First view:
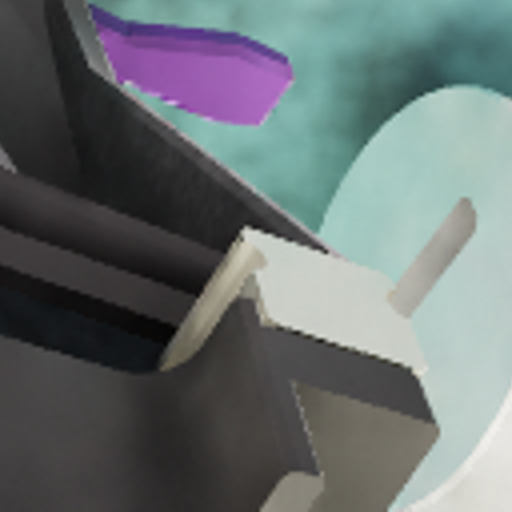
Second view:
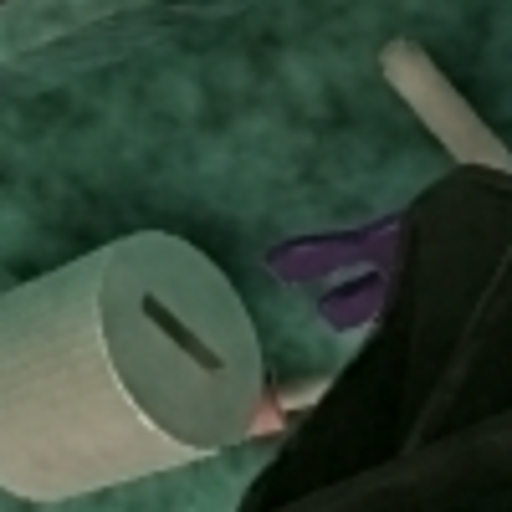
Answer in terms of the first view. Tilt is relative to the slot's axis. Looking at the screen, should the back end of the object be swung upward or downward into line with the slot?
downward
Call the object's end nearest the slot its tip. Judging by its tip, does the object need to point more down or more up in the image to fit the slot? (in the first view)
up
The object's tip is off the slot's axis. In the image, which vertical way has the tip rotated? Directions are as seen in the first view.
Down
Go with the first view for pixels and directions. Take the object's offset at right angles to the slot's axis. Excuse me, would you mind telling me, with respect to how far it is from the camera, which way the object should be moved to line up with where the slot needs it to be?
Nearer the camera
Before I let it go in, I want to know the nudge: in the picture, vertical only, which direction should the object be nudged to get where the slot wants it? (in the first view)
Down
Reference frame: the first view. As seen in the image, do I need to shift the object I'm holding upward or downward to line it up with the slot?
downward
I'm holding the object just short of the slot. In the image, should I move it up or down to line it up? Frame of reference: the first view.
down
